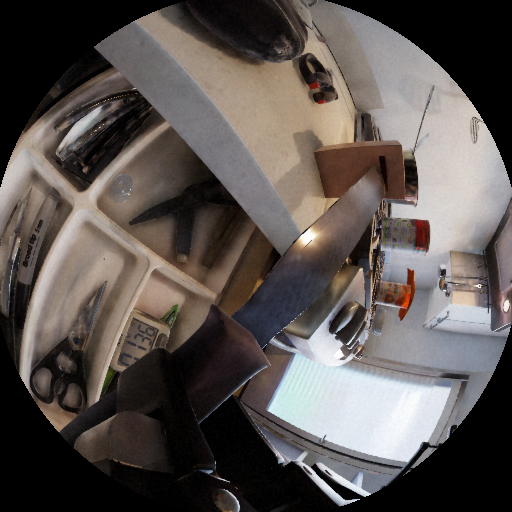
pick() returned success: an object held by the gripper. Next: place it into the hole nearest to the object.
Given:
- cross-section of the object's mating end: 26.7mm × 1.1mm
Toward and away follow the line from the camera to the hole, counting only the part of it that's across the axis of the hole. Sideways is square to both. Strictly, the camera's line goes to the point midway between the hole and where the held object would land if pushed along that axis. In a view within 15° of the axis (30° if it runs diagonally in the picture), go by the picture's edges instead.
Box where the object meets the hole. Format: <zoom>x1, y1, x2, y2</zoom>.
<zoom>330, 130, 440, 240</zoom>
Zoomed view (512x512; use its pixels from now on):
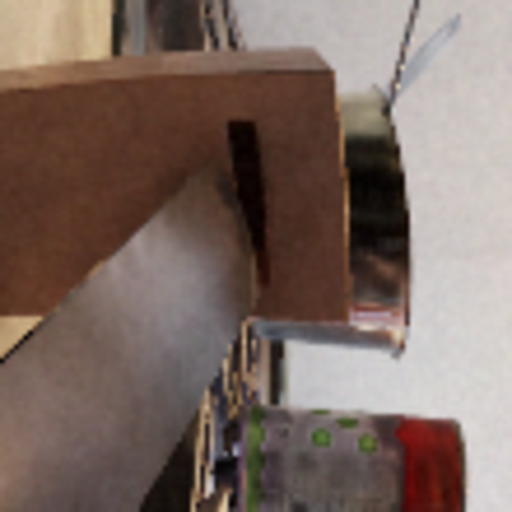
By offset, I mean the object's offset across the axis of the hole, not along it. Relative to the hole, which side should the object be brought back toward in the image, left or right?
Right
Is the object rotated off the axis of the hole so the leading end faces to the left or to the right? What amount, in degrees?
Right, 11 degrees
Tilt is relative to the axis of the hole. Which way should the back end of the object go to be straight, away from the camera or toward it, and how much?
Toward the camera, 2 degrees.
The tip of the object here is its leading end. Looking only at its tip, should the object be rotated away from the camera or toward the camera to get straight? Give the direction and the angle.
Away from the camera, 2°
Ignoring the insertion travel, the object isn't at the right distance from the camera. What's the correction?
Bring it closer to the camera.
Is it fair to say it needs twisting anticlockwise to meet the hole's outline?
No
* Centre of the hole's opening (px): x=249, y=204
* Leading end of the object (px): x=242, y=216
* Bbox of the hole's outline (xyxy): [222, 119, 271, 286]
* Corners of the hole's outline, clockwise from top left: x=222, y=120, x=256, y=119, x=271, y=286, x=240, y=285
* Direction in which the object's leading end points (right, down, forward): [0.69, -0.61, 0.39]
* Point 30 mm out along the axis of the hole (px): x=251, y=256
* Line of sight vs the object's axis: 22 degrees
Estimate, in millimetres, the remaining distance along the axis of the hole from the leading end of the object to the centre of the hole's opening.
Unclear from this far: about 0 to 14 mm. A closer look would settle it.
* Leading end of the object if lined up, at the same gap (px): x=249, y=207
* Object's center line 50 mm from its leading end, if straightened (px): x=240, y=321
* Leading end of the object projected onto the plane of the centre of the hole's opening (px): x=242, y=213
